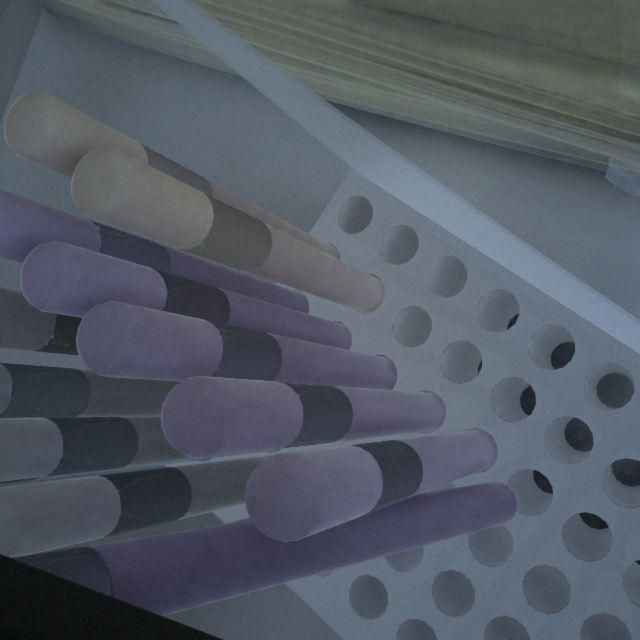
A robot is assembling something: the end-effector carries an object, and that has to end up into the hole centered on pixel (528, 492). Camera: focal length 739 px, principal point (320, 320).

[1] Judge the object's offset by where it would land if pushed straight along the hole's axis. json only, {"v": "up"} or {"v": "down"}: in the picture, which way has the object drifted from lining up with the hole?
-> {"v": "down"}
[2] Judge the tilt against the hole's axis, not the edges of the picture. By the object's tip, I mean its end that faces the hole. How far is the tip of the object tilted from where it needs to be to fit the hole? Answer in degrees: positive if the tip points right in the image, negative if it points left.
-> +15°
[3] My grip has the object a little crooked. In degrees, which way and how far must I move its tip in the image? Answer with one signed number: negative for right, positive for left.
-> 15°
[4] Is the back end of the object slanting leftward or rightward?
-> It slants leftward.
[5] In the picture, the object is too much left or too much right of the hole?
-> Too much left
